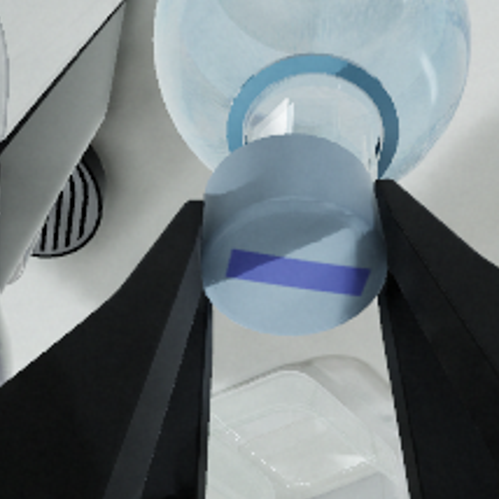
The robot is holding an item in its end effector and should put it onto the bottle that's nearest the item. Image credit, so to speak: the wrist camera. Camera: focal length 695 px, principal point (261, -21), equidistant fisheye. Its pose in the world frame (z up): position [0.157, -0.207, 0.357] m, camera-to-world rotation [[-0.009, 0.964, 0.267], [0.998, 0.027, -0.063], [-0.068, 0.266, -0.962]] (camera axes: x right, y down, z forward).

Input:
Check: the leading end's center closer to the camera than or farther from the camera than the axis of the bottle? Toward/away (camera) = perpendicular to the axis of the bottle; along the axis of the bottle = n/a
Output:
Farther
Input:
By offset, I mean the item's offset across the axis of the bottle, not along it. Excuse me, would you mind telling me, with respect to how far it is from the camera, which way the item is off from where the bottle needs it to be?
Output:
Too far from the camera
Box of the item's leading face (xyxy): [203, 133, 375, 271]
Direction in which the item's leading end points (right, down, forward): [-0.01, -0.30, 0.95]
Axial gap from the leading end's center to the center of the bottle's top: 2.1 mm
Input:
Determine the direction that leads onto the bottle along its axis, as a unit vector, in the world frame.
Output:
[0.00, 0.00, -1.00]
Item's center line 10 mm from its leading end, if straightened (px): (287, 243)
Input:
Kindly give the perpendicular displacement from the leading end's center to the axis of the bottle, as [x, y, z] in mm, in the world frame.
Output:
[-2.4, 3.7, 0.0]
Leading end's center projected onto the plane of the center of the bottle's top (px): (290, 200)
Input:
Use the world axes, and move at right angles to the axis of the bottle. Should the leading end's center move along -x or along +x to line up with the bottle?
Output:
-x
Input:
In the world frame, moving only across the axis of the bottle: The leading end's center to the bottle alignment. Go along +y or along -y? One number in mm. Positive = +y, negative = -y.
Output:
3.7
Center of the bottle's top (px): (312, 189)
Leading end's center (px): (289, 207)
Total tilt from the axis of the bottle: 5°
